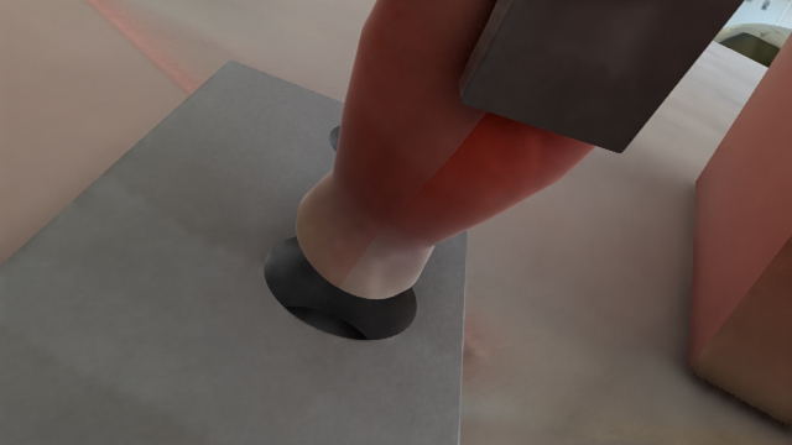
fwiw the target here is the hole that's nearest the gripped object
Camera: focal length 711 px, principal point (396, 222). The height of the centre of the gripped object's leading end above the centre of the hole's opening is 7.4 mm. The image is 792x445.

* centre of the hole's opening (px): (342, 283)
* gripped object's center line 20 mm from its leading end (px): (405, 178)
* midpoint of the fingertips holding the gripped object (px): (521, 17)
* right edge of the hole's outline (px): (417, 312)
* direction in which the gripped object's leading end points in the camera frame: [-0.50, 0.64, 0.58]
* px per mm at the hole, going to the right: 5.0
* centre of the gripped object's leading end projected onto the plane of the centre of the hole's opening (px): (343, 274)
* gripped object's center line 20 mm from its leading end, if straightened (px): (388, 162)
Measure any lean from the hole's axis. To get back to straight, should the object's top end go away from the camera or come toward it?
Away
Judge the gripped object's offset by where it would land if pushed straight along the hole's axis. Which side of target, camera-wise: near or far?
Far.
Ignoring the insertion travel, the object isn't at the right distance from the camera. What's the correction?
Bring it closer to the camera.
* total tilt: 14°
